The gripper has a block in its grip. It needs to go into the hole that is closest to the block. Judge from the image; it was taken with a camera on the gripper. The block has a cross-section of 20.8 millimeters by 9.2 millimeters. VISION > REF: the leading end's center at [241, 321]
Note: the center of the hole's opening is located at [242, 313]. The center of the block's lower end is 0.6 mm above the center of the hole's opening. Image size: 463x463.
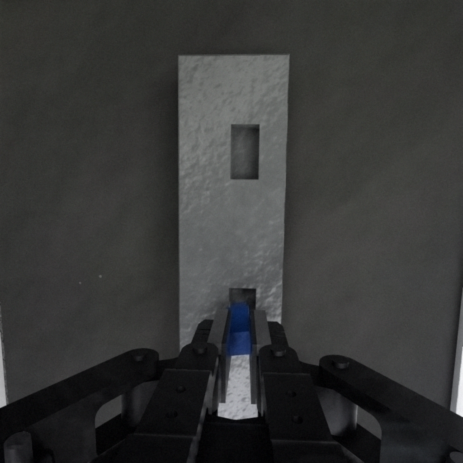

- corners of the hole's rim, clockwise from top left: [228, 287], [256, 288], [255, 338], [228, 337]
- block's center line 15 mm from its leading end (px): [240, 333]
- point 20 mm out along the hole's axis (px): [240, 329]
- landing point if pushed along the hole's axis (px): [241, 320]
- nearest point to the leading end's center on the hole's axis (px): [242, 313]

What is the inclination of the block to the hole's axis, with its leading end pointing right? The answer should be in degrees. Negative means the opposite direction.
-1

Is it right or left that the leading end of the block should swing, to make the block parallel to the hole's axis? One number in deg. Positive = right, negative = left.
1

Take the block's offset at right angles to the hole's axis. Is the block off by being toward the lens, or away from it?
Away from the lens, 3.6 mm.

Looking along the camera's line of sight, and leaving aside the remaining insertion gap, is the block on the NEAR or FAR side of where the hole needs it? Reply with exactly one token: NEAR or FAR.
FAR

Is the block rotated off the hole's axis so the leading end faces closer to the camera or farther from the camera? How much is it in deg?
1° farther

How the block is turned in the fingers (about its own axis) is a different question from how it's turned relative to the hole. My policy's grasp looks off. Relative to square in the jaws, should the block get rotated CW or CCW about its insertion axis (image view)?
CW

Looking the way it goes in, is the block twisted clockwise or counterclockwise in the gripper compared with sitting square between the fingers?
It's twisted counterclockwise in the gripper.

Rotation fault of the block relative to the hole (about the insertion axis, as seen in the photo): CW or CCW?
CCW
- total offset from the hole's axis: 3.7 mm
